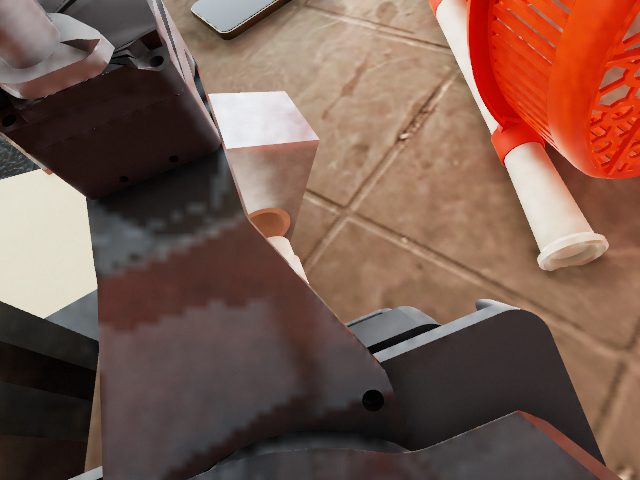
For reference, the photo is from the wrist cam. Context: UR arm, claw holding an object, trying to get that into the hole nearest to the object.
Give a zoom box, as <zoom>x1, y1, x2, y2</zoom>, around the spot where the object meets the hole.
<zoom>220, 180, 320, 280</zoom>
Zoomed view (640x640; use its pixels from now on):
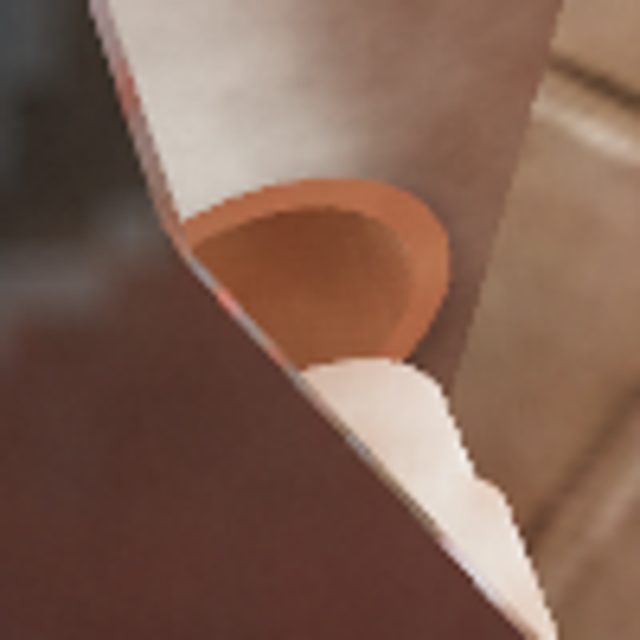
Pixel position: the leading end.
(312, 427)
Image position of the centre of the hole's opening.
(262, 324)
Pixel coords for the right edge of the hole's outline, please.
(410, 251)
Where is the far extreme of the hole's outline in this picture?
(304, 407)
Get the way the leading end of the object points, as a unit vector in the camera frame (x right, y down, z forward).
[-0.35, -0.84, 0.42]
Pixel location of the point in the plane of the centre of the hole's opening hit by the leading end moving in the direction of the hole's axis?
(271, 345)
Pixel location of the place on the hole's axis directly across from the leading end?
(303, 406)
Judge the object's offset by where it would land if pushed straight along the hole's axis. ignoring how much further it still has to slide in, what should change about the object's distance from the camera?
make it closer
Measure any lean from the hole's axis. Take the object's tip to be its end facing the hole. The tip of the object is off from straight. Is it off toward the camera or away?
toward
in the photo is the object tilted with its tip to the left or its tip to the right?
right
